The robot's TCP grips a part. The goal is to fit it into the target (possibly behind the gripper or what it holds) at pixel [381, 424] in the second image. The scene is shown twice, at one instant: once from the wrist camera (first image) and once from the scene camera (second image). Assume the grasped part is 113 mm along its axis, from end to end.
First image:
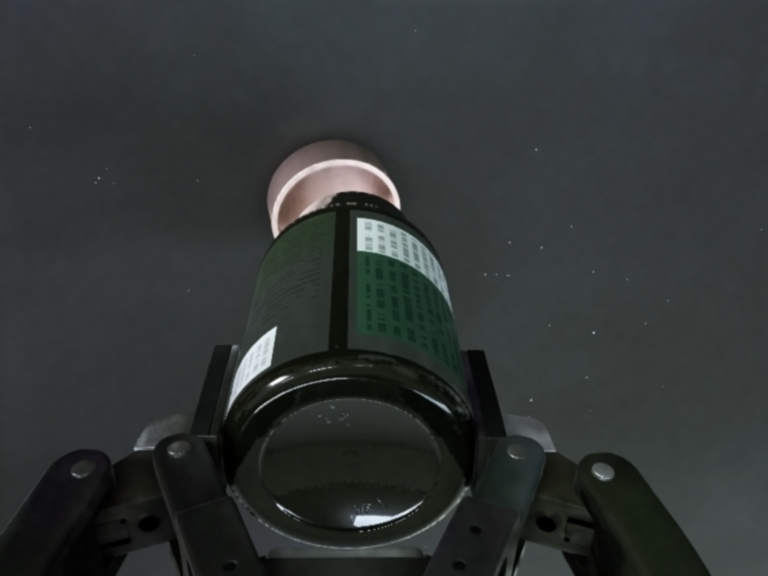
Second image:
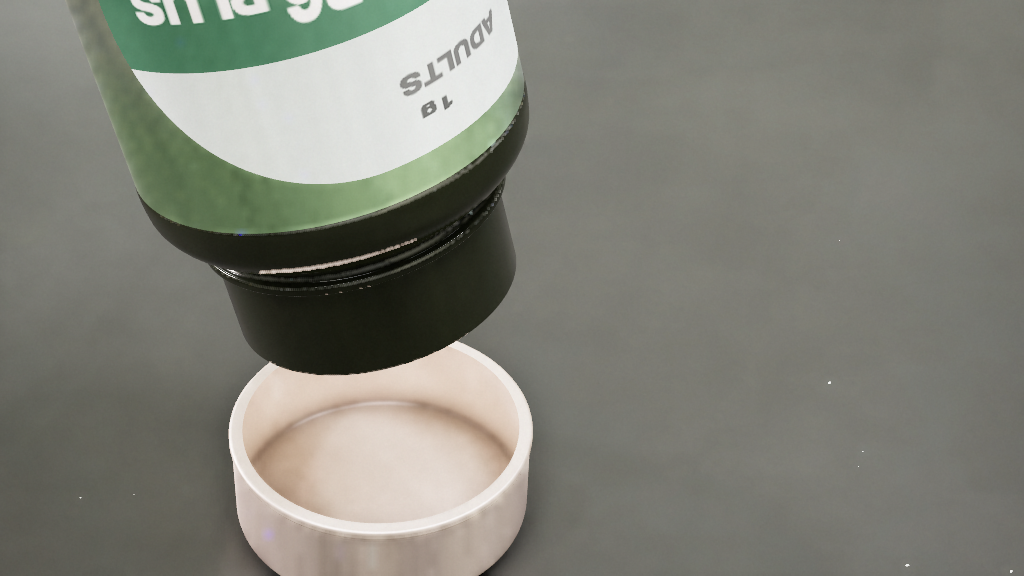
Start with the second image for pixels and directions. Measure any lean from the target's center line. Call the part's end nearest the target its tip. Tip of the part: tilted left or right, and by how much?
Right by 13°
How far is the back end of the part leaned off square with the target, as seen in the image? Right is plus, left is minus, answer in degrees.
-13°
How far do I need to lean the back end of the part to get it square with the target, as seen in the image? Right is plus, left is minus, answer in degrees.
13°
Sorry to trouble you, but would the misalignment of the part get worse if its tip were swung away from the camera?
No
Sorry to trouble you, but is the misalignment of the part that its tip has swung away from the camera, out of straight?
No
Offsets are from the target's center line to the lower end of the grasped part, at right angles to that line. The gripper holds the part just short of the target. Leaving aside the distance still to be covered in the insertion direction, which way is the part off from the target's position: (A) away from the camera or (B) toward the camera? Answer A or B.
A
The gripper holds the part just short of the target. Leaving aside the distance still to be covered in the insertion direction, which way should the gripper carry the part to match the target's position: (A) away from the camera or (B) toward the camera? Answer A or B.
B
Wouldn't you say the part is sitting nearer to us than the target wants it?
No
